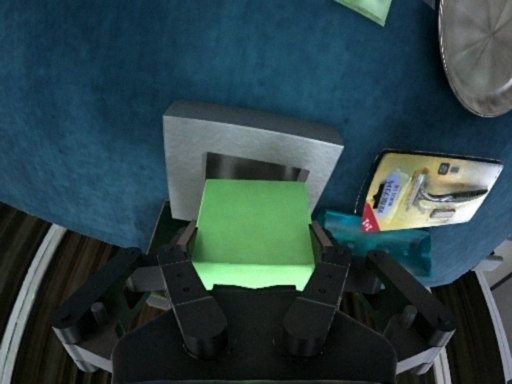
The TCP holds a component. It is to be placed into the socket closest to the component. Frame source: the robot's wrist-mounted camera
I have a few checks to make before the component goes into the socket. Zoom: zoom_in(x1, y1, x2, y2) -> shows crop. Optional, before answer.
zoom_in(120, 70, 360, 310)
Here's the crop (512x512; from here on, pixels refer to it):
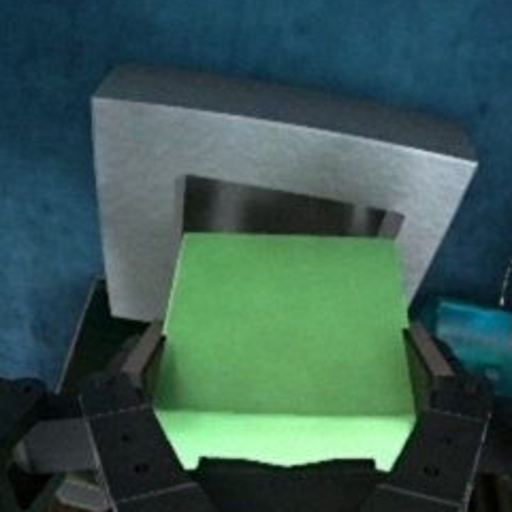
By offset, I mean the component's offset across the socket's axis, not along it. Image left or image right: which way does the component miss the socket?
Image right
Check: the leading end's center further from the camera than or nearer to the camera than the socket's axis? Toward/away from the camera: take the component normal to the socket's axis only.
Further
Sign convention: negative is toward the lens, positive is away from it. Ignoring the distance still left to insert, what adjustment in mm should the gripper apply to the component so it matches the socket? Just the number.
-10
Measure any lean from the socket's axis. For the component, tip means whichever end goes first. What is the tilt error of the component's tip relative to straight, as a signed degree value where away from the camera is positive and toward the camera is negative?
-1.7°
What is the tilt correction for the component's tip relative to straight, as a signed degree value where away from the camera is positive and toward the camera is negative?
+1.7°
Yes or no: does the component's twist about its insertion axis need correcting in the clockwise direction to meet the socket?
Yes
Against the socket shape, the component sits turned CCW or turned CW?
CCW
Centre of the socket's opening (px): x=276, y=265
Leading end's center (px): x=287, y=292
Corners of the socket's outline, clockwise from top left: x=173, y=172, x=407, y=211, x=354, y=333, x=171, y=306
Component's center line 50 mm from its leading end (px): x=279, y=413
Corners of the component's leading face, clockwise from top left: x=181, y=228, x=394, y=236, x=371, y=342, x=202, y=335
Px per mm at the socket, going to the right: 2.8
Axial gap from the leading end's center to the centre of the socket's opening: 3 mm
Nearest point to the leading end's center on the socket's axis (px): x=275, y=272
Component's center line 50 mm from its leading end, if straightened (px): x=279, y=411
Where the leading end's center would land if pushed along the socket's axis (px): x=287, y=285
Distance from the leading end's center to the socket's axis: 11 mm
